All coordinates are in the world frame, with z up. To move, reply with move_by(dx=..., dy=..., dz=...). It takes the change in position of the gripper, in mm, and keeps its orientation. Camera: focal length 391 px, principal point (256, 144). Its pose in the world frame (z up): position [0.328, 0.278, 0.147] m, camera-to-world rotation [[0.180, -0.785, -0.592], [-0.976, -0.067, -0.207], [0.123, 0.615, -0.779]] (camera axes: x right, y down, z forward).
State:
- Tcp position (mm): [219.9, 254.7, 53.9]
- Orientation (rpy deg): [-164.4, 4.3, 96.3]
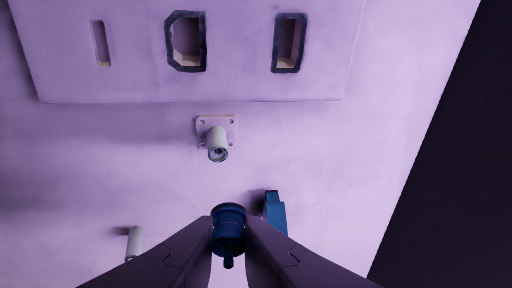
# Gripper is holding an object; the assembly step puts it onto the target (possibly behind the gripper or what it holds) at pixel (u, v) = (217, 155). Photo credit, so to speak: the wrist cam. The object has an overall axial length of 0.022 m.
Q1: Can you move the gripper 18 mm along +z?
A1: move_by(dx=0.0, dy=0.0, dz=18.0)

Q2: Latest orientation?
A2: [-164.4, 4.3, 96.3]
